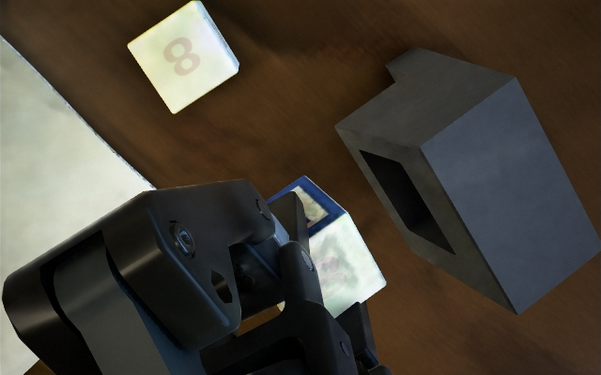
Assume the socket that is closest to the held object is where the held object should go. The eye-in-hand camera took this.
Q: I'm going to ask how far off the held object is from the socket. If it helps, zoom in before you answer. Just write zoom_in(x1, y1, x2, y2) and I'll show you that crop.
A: zoom_in(220, 60, 490, 330)
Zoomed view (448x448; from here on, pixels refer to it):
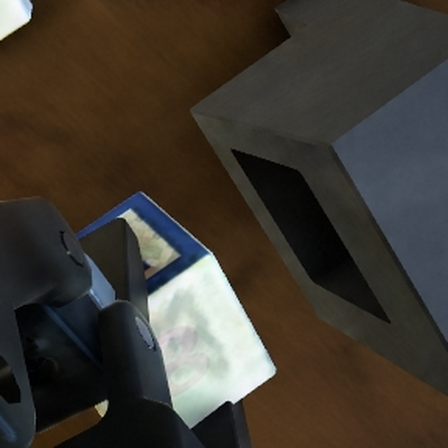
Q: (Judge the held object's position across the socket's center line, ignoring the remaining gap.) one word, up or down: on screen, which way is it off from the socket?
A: up
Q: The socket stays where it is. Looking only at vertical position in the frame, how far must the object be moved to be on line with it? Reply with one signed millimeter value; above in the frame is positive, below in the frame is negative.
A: -3.9 mm
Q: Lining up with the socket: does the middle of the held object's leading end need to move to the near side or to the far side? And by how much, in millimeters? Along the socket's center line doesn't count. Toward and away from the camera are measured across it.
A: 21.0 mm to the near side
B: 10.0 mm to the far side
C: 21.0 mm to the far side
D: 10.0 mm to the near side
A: B
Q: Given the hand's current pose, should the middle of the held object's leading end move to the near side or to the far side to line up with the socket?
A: Far side
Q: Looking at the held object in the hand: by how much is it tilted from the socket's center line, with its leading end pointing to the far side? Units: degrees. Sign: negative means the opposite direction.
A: 1
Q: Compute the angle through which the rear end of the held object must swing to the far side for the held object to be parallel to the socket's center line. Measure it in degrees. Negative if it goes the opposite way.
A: 1
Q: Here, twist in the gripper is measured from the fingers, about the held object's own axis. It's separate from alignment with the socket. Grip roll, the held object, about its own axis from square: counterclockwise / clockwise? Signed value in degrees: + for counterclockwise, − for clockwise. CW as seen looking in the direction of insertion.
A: -10
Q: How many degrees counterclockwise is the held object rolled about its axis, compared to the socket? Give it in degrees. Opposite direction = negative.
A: -14
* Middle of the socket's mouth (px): (306, 231)
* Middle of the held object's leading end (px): (208, 278)
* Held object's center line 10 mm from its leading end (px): (163, 310)
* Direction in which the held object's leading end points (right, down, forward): [0.81, -0.57, 0.13]
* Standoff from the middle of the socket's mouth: 22.2 mm
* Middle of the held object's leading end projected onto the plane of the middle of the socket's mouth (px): (304, 207)
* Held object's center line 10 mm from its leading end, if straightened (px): (164, 310)
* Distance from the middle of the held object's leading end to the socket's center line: 10.7 mm
